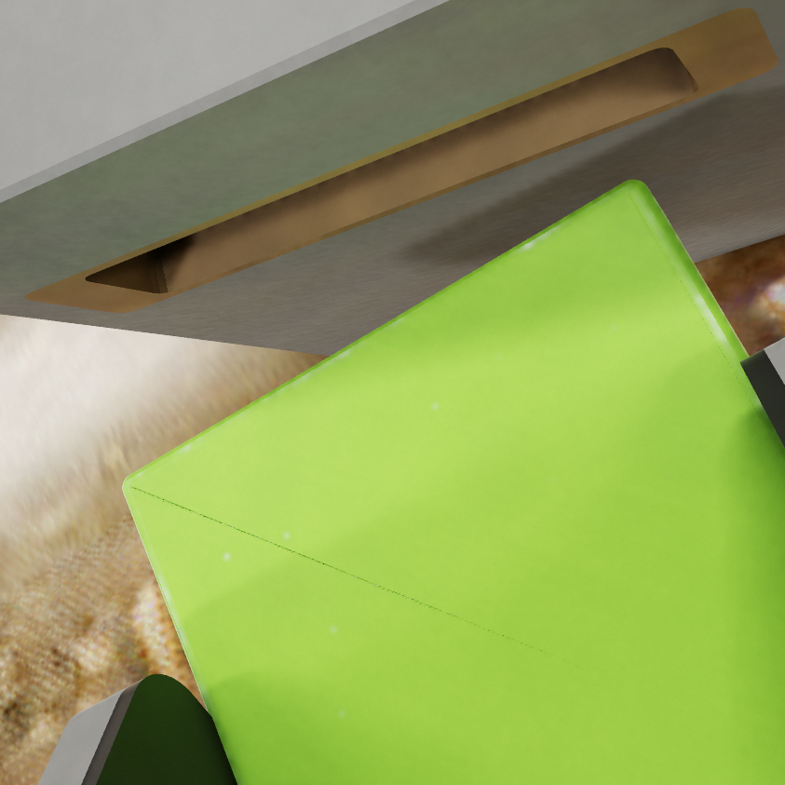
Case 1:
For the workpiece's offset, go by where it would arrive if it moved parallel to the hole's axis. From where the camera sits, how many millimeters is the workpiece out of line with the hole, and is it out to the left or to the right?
2 mm, to the left

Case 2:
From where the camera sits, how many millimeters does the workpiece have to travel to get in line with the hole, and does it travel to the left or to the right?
2 mm, to the right

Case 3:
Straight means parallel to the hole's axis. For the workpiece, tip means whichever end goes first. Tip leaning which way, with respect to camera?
Away from the camera.

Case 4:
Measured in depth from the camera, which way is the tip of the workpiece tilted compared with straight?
Away from the camera

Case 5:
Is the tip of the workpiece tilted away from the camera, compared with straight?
Yes

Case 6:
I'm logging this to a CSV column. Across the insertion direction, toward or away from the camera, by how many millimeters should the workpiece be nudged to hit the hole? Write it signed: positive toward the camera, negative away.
4

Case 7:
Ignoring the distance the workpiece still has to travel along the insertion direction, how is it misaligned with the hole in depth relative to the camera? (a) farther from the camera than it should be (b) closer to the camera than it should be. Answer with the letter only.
a

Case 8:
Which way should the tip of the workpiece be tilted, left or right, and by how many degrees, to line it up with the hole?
Right, 11 degrees

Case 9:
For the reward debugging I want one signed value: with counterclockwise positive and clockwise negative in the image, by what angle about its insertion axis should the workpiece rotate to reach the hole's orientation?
5°

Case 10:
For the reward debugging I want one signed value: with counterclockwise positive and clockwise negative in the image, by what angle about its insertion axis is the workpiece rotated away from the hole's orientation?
-5°
